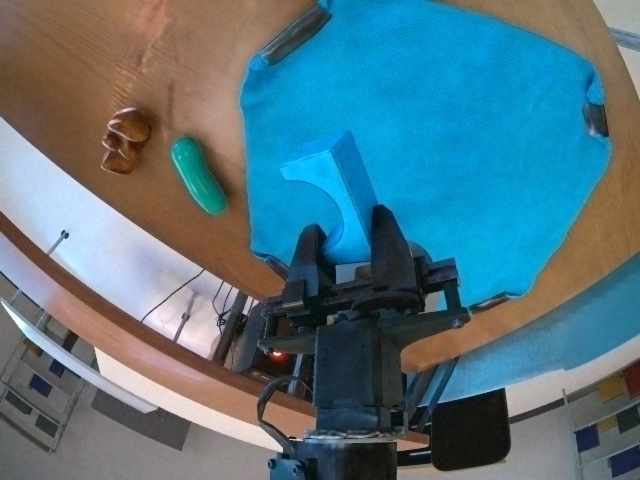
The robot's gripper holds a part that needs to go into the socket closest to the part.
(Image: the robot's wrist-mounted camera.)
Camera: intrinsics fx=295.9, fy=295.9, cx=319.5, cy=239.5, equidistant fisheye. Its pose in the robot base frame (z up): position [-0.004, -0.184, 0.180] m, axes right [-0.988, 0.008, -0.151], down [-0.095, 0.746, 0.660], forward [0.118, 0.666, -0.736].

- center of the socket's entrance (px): [376, 279]
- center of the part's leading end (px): [358, 246]
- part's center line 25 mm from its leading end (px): [342, 209]
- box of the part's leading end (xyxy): [326, 227, 387, 267]
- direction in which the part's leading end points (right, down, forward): [0.39, 0.79, 0.47]
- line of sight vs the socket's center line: 45°
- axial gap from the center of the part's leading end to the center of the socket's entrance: 31.5 mm
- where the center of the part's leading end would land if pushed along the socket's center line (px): [376, 281]
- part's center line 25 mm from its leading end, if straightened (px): [339, 212]
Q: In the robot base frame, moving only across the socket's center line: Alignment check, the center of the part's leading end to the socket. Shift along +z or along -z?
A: -z
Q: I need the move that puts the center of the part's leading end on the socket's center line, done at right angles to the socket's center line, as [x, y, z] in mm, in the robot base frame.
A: [0.6, 0.3, -2.0]
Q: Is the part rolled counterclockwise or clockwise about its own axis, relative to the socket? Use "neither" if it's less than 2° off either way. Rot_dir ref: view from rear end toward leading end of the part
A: clockwise
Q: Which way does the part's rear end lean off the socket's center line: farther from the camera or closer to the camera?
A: farther
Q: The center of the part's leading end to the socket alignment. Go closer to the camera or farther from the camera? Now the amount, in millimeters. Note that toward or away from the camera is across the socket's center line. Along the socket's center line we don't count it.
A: 2.1 mm farther
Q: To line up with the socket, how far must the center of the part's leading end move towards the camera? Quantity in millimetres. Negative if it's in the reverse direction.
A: -2.1
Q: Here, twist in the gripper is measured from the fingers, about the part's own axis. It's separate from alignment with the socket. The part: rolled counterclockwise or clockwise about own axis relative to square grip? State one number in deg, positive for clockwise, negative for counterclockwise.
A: 11
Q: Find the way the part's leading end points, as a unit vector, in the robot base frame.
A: [-0.41, 0.91, 0.12]
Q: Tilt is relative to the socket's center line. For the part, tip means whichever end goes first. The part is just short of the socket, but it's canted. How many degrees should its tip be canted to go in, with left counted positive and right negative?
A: -5°
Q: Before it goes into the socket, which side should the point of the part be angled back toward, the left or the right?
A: It should be angled back toward the right.
